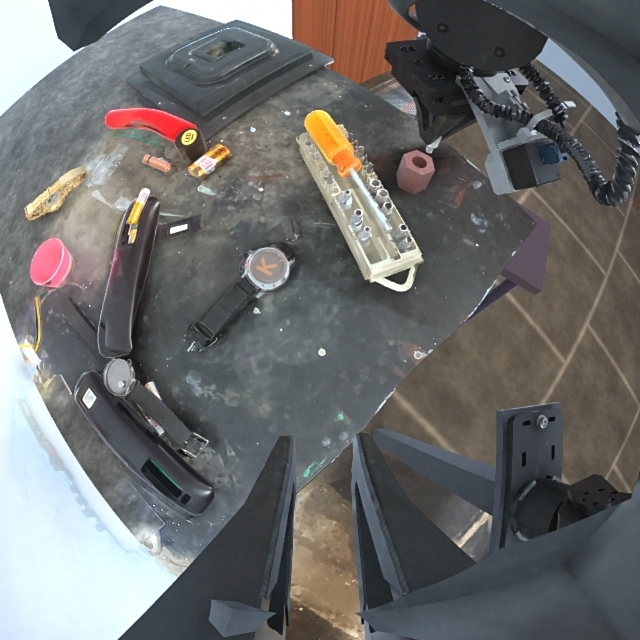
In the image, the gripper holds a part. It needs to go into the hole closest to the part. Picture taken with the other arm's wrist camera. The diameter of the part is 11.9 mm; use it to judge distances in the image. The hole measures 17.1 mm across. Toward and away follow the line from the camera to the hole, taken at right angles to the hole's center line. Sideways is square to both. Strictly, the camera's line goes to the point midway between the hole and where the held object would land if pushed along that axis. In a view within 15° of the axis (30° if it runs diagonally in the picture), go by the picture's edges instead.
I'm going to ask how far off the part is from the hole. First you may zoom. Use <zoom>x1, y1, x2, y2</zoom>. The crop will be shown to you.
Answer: <zoom>380, 100, 480, 200</zoom>
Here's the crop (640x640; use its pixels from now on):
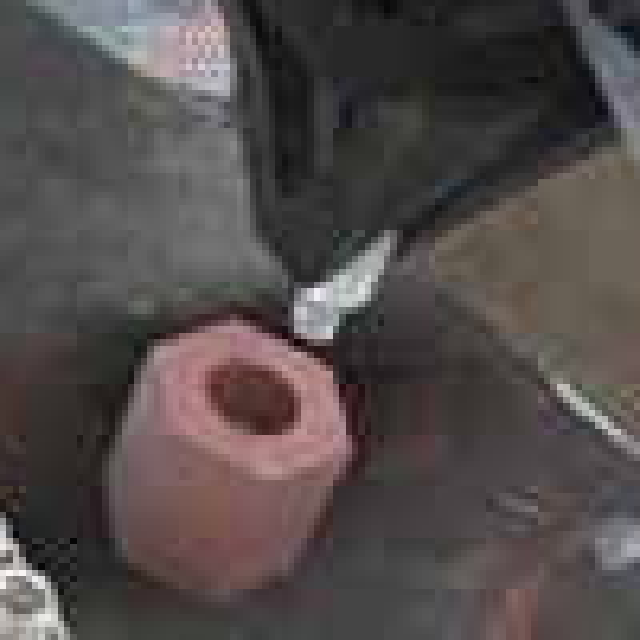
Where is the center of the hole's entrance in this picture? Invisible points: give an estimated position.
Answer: (252, 397)
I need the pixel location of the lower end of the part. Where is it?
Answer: (312, 326)
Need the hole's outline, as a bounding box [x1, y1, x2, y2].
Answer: [203, 360, 300, 435]
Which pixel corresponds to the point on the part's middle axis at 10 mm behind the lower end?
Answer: (330, 285)
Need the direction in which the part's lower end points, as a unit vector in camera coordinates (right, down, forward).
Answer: [-0.02, 0.22, 0.98]
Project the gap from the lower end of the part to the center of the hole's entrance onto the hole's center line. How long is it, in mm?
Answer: 25.4 mm
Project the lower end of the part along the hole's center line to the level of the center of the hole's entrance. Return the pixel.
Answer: (267, 423)
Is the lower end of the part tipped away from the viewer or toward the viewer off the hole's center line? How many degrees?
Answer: Can't tell exactly from this view: probably between 17° toward and 15° away. A closer look or another angle would help.
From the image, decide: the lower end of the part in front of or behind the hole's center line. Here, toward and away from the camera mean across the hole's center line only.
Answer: in front
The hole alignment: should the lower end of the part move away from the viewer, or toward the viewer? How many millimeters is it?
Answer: away, 4.4 mm
